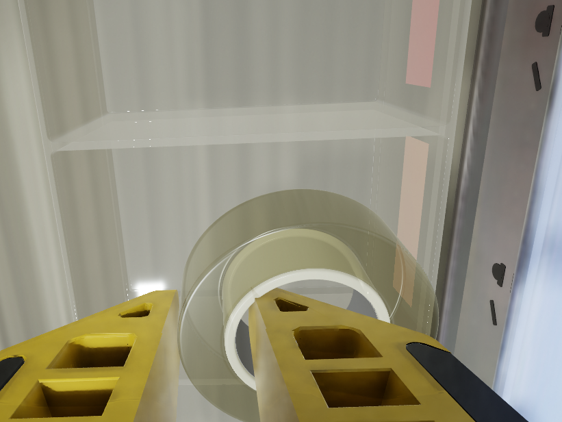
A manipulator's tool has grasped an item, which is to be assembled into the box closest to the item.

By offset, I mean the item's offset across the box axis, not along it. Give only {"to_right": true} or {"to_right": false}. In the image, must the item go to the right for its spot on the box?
{"to_right": false}
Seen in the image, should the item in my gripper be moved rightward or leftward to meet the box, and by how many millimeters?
Leftward, 10.2 mm
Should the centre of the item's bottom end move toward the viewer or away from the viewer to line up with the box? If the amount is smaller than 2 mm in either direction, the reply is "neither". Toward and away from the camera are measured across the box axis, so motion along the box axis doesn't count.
Toward
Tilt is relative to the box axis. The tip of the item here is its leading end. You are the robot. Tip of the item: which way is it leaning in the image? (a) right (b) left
b
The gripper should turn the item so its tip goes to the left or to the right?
So the tip goes to the right.
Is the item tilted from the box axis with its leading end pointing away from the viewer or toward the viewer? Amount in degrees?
6° toward
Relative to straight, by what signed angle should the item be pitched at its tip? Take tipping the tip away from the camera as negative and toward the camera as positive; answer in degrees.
-6°
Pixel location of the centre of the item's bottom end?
x=292, y=290
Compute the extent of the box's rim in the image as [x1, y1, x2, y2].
[48, 133, 450, 381]
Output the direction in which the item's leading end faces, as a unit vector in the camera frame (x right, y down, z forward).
[-0.01, -0.40, 0.92]
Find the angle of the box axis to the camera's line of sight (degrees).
28
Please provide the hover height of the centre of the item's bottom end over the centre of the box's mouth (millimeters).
7.5
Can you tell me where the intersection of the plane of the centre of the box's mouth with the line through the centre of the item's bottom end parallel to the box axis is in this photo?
x=288, y=275
